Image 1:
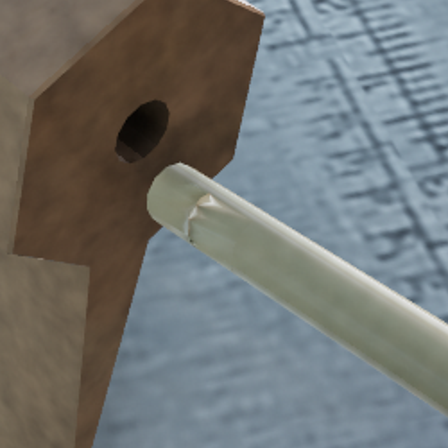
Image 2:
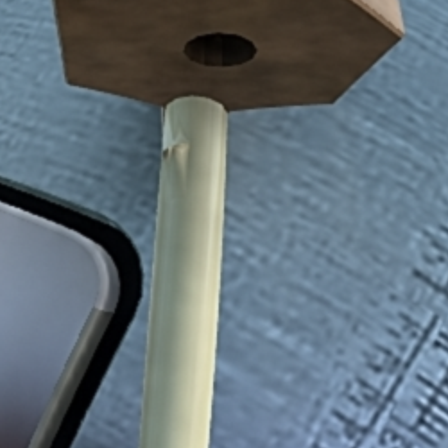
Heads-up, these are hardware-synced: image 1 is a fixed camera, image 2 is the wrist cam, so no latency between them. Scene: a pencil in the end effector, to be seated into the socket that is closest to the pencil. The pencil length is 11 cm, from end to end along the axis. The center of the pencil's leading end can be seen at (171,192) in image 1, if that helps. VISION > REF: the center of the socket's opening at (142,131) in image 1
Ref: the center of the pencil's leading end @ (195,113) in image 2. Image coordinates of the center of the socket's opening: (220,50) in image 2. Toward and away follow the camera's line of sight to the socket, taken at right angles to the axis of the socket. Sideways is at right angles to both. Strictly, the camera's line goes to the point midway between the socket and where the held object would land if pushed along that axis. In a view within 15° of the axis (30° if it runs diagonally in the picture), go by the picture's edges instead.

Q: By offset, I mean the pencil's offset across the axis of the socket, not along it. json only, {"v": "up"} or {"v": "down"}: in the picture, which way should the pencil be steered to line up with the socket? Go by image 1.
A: {"v": "up"}

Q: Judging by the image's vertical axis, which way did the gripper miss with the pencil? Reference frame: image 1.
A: Down

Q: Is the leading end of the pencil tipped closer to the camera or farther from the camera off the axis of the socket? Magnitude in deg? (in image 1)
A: Farther, 10.2 deg

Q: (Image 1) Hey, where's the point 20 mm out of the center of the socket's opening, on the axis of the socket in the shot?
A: (264,221)

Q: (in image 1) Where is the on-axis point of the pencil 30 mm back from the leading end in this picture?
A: (362,315)

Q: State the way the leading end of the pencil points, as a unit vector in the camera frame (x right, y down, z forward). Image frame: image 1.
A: [-0.54, -0.31, 0.79]

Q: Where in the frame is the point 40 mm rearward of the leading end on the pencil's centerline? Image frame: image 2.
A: (174,429)

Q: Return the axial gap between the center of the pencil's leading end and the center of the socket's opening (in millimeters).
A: 9 mm

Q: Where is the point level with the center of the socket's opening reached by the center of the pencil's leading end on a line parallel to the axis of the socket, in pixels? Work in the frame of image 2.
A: (193,57)

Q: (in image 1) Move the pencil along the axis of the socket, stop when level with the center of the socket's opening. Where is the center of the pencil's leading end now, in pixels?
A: (122,155)
